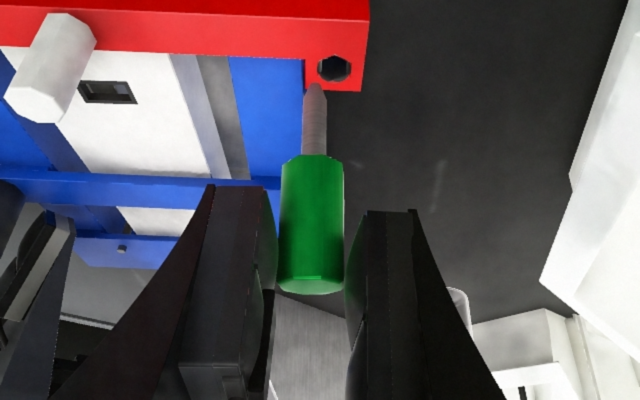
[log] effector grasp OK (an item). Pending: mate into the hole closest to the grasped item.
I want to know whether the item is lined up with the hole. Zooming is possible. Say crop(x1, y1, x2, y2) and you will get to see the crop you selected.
crop(170, 0, 410, 240)
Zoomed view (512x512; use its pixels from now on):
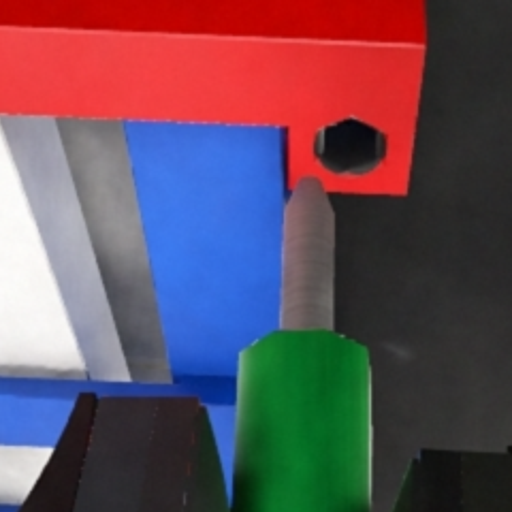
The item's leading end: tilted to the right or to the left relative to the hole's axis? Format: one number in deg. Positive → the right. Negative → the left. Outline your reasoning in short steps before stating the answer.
Leading end at [309, 181]
30 mm back along its center line: [304, 405]
If it were straight, that would be at [296, 387]
The difference has a component of 8.6 px to the right
At about 9.34 px/mm, that's 8.6 / 9.34 = 0.9 mm
Its back end leans asin(0.9 / 30) = 2° that way, so its leading end points to the left
Final answer: -2
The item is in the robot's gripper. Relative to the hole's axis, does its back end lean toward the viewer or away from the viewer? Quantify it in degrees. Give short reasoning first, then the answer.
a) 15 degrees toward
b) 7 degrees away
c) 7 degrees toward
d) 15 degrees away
If it were straight, the item would be seen about 45° from end-on
It's seen about 52° from end-on
Its back end leans 52 - 45 = 7° away from the viewer, so its leading end points toward the viewer
Final answer: b
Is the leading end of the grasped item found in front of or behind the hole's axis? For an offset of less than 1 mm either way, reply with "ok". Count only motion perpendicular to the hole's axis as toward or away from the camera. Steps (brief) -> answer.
Leading end at [309, 181], hole at [350, 149]
Gap along the axis ≈ 8.9 mm
Pushed straight in, it lands at [312, 130]
Its miss has a component of 17.1 px toward the viewer
Scale that way ≈ 6.05 px/mm
Offset = 17.1 / 6.05 = 2.8 mm
Final answer: in front
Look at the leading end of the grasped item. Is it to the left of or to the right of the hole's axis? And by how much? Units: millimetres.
left, 4.8 mm
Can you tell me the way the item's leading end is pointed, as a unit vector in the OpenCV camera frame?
[0.01, -0.91, 0.41]
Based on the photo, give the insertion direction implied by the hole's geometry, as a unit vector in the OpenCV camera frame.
[0.04, -0.85, 0.52]
